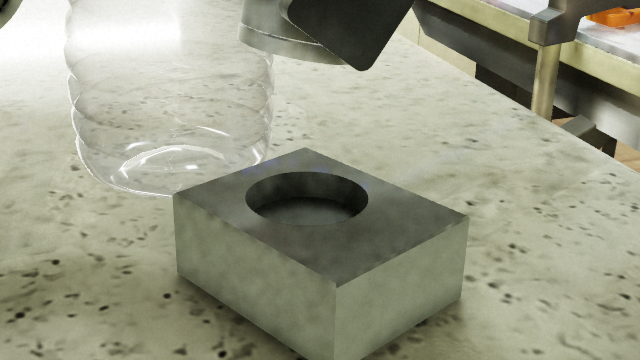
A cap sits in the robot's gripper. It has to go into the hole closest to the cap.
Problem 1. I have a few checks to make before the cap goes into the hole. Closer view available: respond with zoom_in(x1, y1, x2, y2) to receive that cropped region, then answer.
zoom_in(160, 0, 490, 330)
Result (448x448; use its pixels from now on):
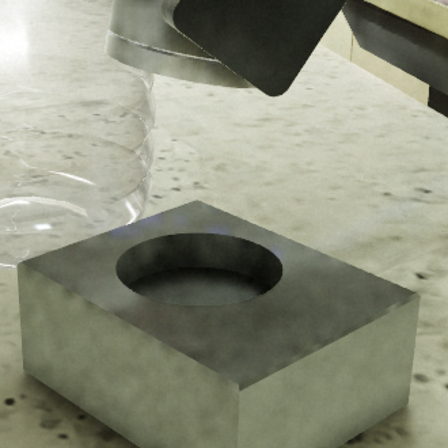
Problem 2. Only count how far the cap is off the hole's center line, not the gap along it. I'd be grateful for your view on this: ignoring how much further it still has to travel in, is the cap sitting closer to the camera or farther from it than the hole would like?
closer
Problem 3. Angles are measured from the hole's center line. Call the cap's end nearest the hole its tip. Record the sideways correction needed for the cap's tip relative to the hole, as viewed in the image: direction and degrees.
Right, 10°
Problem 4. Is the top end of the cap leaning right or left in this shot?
Right.
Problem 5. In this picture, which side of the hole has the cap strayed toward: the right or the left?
It has strayed toward the left.
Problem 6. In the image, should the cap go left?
No
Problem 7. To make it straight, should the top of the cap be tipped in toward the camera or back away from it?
It should be tipped 6 degrees in toward the camera.
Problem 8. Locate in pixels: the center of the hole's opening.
x=199, y=266
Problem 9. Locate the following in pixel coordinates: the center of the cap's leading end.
x=191, y=68
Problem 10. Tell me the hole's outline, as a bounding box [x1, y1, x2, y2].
[116, 233, 282, 305]
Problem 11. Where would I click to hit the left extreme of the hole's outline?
x=115, y=265
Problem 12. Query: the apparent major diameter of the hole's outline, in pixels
167 px
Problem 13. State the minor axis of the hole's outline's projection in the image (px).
73 px
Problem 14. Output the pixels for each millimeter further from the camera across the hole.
2.5
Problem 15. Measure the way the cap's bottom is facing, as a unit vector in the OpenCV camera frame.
[-0.20, 0.92, 0.33]
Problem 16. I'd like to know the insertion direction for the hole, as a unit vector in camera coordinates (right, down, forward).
[-0.02, 0.91, 0.42]
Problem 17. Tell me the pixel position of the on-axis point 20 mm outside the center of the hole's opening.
x=201, y=159
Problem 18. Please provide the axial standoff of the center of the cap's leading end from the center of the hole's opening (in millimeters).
35.8 mm
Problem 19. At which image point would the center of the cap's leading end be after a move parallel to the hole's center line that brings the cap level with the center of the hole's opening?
x=189, y=269
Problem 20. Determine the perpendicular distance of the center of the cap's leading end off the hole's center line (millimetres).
2.1 mm
